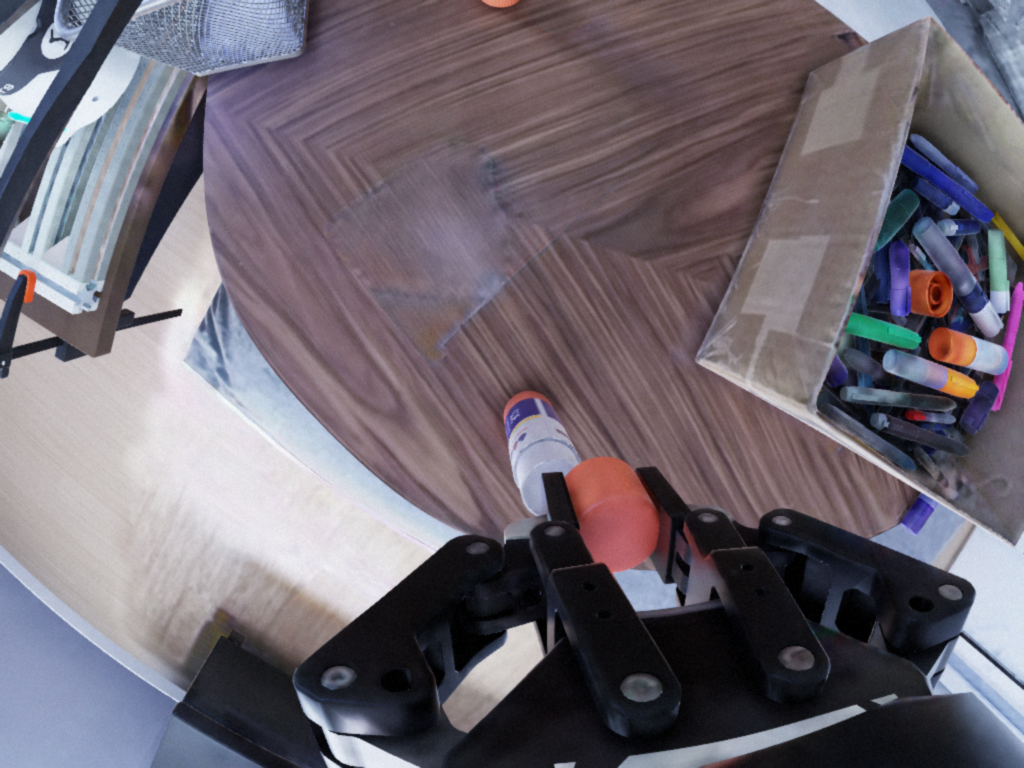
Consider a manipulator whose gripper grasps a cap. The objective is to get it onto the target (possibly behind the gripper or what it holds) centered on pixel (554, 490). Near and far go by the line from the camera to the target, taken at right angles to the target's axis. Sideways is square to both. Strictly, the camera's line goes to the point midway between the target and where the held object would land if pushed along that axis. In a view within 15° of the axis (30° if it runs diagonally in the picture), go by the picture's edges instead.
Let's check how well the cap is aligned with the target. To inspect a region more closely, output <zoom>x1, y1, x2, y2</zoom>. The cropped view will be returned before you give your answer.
<zoom>450, 390, 680, 620</zoom>
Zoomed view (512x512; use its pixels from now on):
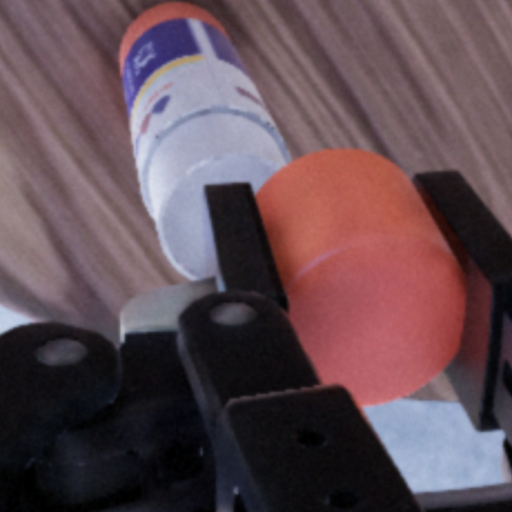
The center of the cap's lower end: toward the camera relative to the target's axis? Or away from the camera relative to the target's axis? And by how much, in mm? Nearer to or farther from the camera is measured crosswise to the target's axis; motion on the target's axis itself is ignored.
0.9 mm toward
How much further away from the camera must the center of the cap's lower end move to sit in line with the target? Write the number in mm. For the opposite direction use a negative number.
+0.9
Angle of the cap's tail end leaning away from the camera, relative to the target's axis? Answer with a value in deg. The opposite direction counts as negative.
+4.0
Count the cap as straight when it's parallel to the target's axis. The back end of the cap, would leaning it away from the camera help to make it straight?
No
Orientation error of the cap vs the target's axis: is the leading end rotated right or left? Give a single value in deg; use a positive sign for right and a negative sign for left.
+2.2
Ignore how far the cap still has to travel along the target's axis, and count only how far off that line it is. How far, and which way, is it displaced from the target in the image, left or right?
13.4 mm right
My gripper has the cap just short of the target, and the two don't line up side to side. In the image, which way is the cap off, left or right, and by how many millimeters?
Right, 13.4 mm
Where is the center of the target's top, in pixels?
(232, 222)
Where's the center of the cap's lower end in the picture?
(332, 231)
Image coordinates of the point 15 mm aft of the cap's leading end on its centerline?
(355, 285)
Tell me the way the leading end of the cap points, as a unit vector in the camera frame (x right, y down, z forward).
[-0.06, -0.29, 0.95]
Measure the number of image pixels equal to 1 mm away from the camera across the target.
5.7
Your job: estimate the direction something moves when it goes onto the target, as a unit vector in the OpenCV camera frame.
[-0.06, -0.21, 0.97]
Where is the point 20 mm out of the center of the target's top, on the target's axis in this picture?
(251, 278)
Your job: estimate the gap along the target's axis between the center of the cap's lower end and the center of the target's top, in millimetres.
18.5
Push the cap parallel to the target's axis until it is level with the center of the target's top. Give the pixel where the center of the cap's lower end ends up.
(307, 184)
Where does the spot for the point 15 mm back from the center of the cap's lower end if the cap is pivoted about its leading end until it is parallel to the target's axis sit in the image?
(356, 277)
